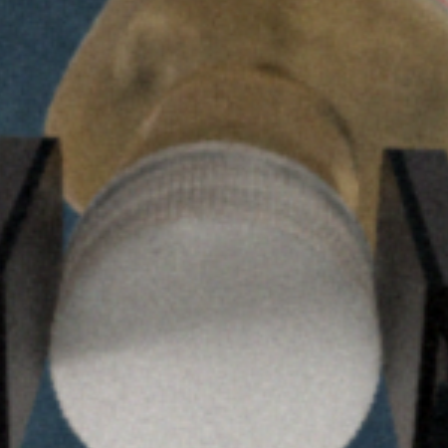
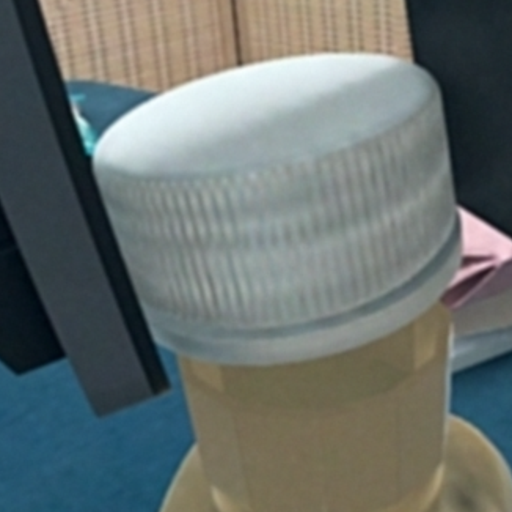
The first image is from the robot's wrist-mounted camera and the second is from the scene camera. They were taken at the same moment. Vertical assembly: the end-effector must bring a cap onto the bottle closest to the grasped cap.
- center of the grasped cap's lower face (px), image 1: (217, 287)
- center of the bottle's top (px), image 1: (225, 238)
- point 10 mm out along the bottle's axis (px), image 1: (215, 273)
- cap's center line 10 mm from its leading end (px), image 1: (216, 327)
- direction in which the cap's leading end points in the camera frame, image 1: [0.02, -0.33, 0.95]
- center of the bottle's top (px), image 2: (312, 327)
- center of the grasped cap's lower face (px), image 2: (295, 258)
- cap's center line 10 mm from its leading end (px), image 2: (277, 178)
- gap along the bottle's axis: 7.5 mm
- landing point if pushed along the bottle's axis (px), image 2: (301, 314)
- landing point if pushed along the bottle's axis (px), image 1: (225, 261)
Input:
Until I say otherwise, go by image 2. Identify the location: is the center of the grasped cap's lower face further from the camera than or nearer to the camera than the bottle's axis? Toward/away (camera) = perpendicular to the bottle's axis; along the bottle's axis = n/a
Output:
further
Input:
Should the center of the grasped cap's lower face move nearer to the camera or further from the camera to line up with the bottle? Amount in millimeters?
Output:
2.9 mm nearer
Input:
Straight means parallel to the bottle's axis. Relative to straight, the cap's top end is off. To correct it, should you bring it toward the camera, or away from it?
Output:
away
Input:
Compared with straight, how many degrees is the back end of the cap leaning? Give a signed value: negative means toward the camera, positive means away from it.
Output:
-2°
